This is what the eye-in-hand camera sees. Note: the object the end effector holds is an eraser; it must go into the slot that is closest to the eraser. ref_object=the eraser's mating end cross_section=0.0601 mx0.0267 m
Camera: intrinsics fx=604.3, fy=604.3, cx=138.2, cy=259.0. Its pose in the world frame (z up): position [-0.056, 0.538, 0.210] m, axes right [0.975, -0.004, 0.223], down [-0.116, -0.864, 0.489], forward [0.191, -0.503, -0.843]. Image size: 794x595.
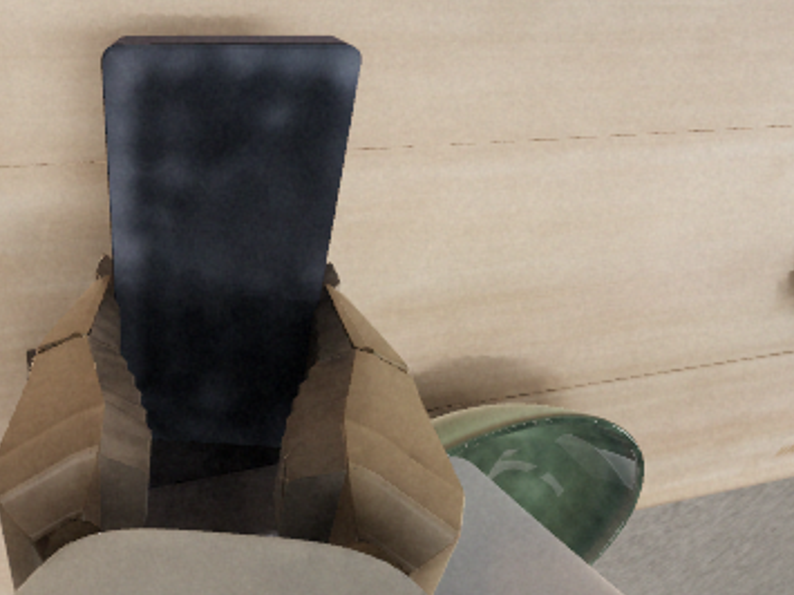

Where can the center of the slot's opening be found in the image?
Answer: [206, 443]

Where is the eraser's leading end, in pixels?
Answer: [206, 418]

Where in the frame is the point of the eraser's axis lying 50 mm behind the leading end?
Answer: [213, 296]

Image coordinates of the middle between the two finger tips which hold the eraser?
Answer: [212, 296]

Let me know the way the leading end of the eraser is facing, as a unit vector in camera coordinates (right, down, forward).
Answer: [0.00, 0.90, 0.43]

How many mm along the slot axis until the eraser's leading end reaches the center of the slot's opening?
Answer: 4.2 mm

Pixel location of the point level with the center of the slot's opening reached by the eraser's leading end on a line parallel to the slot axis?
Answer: [206, 427]

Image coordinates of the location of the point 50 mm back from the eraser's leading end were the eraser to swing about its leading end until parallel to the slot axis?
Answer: [215, 303]

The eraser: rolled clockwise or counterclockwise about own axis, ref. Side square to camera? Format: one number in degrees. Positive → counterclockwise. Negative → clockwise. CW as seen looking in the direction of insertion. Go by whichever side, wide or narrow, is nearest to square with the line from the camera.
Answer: 3

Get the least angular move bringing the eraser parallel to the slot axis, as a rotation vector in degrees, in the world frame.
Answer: [5, 0, 1]

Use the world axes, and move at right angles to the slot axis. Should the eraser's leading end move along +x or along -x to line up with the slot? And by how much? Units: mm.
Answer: -x, 2.5 mm

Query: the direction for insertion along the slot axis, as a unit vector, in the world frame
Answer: [0.00, -1.00, 0.00]

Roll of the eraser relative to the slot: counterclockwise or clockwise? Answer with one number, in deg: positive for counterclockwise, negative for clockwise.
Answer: -18

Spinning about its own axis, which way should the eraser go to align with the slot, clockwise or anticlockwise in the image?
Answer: It should go anticlockwise.

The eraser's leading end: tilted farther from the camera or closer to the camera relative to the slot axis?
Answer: closer

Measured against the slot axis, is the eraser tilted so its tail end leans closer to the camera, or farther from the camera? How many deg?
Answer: farther, 5°

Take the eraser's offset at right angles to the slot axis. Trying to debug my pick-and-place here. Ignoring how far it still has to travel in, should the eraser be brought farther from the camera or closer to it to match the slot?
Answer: Closer

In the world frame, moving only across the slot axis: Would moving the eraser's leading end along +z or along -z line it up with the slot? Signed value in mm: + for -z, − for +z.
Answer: -7.4
